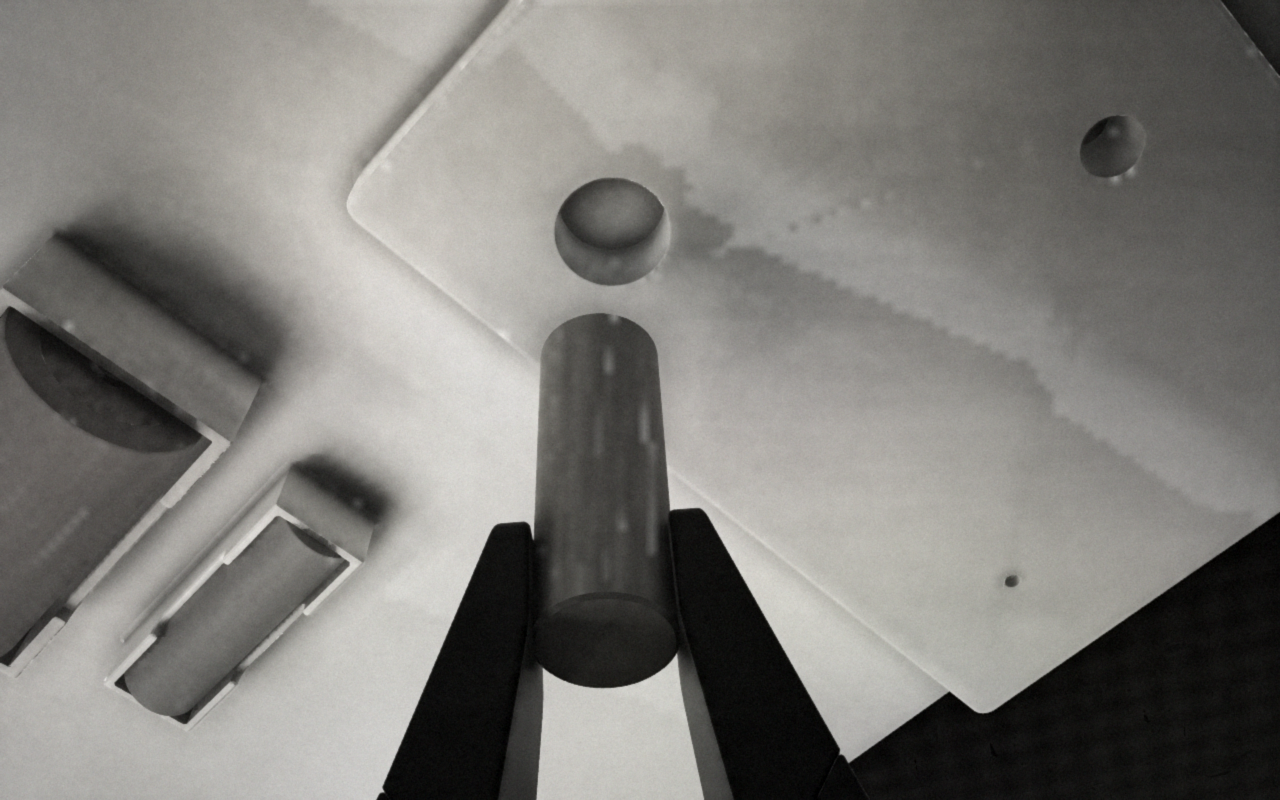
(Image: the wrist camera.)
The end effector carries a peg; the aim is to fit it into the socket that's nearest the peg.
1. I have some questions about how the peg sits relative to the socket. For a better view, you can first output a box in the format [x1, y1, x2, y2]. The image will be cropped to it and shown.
[290, 20, 960, 690]
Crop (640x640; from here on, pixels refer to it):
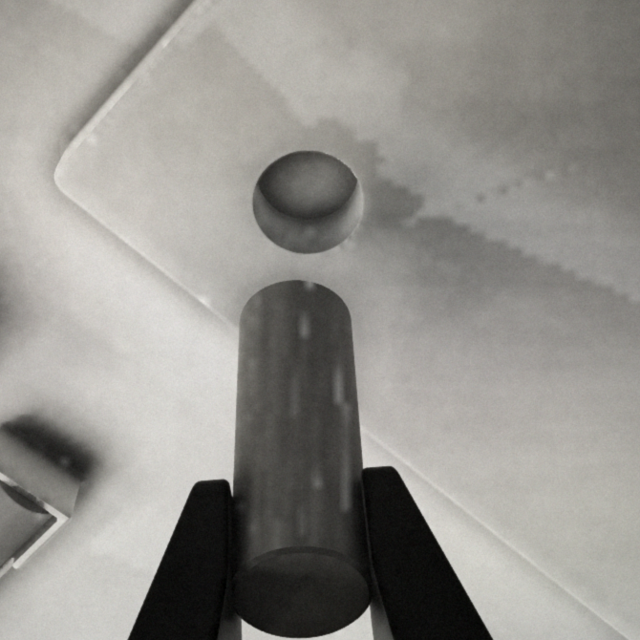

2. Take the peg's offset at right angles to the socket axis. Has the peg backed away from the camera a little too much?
Yes

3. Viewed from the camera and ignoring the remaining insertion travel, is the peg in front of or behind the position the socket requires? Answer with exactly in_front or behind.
behind

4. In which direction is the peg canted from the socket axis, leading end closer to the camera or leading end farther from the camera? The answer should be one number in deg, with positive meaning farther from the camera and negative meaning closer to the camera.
-10
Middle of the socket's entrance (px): [308, 203]
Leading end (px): [295, 323]
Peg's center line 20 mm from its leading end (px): [297, 418]
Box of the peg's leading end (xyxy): [239, 278, 351, 365]
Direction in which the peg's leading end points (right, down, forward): [-0.04, -0.65, 0.76]
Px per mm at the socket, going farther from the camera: 6.1
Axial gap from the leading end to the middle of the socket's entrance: 19.2 mm
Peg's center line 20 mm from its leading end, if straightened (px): [295, 396]
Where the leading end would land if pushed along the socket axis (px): [295, 266]
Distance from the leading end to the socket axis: 10.8 mm
